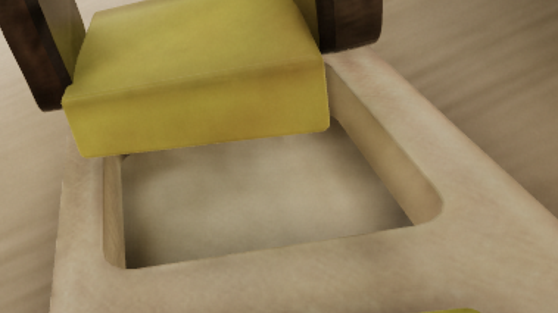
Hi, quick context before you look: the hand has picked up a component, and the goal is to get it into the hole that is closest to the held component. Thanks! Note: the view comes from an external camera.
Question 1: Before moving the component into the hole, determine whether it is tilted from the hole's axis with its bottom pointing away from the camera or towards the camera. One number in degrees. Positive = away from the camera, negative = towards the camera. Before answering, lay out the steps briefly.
Bottom at (193, 88)
10 mm back along its center line: (180, 33)
If it were straight, that would be at (178, 34)
The difference has a component of 0.3 px away from the camera
At about 2.8 px/mm, that's 0.3 / 2.8 = 0.1 mm
Its top leans asin(0.1 / 10) = 1° that way, so its bottom points towards the camera
Final answer: -1

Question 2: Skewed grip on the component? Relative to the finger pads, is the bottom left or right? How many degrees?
0 deg

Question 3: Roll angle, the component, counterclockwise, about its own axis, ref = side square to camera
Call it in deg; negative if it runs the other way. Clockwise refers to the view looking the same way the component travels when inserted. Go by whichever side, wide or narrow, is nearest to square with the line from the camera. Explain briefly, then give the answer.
Across its bottom, its midline runs from (96, 103) to (306, 70)
Square to the camera, that would run from (95, 108) to (304, 65)
So it's rolled about 6° clockwise
Final answer: -6

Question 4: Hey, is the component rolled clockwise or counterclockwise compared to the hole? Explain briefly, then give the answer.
Across its bottom, its midline runs from (96, 103) to (306, 70)
Matched to the hole, that would run from (95, 111) to (302, 63)
So it's rolled about 8° clockwise
Final answer: clockwise

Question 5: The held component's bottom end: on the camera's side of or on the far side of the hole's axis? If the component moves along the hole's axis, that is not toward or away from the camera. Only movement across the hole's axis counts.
far side

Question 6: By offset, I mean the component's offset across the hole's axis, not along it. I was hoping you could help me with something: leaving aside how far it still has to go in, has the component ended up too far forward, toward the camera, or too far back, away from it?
back

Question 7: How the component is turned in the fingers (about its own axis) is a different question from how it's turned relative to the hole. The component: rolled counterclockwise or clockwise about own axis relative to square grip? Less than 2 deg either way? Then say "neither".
clockwise
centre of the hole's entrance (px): (228, 148)
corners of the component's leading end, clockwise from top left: (107, 60), (288, 25), (332, 134), (80, 162)
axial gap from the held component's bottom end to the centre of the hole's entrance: 7.0 mm
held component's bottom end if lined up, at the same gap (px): (219, 111)
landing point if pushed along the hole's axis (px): (202, 122)
